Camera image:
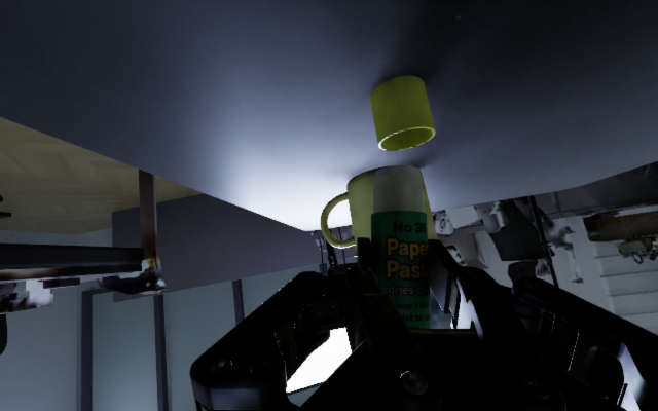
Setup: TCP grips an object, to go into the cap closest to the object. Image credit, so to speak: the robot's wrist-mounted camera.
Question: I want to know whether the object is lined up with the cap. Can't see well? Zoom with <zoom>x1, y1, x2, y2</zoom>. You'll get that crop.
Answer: <zoom>260, 40, 530, 310</zoom>
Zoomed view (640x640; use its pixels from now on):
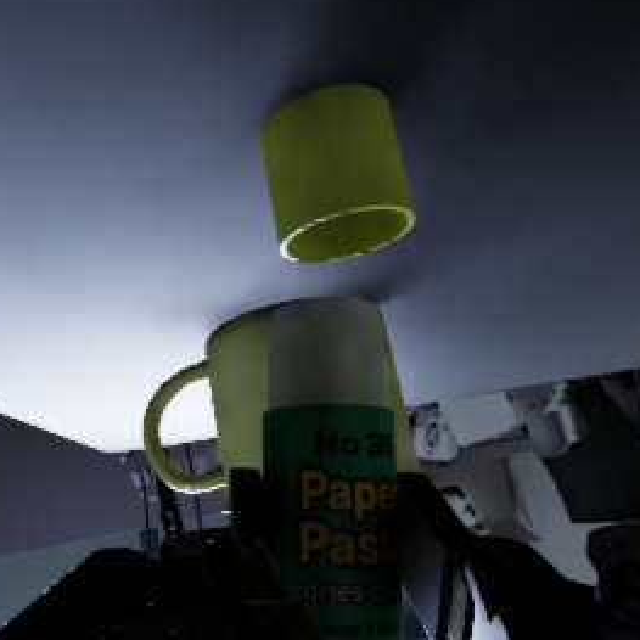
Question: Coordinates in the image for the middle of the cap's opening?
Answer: [346, 236]
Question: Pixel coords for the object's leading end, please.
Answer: [324, 311]
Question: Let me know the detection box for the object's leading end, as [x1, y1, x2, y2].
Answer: [271, 295, 378, 325]
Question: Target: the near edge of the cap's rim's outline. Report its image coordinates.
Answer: [343, 214]
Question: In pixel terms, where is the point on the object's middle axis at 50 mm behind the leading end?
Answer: [329, 525]
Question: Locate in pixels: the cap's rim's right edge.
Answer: [409, 221]
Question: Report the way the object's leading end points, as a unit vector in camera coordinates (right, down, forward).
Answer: [0.02, -0.98, 0.18]
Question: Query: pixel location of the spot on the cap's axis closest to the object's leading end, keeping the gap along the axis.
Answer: [358, 295]
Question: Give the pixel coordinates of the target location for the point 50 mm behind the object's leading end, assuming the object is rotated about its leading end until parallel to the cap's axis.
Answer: [366, 522]
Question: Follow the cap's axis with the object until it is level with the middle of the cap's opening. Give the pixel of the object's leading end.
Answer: [313, 256]
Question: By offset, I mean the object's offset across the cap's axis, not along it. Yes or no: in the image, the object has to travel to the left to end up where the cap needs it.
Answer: No
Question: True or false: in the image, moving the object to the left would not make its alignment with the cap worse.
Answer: False
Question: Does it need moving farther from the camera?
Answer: No.
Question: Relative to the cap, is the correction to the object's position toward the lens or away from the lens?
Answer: Toward the lens
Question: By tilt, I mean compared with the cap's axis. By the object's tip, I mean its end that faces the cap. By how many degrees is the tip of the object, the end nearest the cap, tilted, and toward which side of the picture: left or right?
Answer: 9° to the right
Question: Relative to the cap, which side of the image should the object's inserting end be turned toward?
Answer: Left
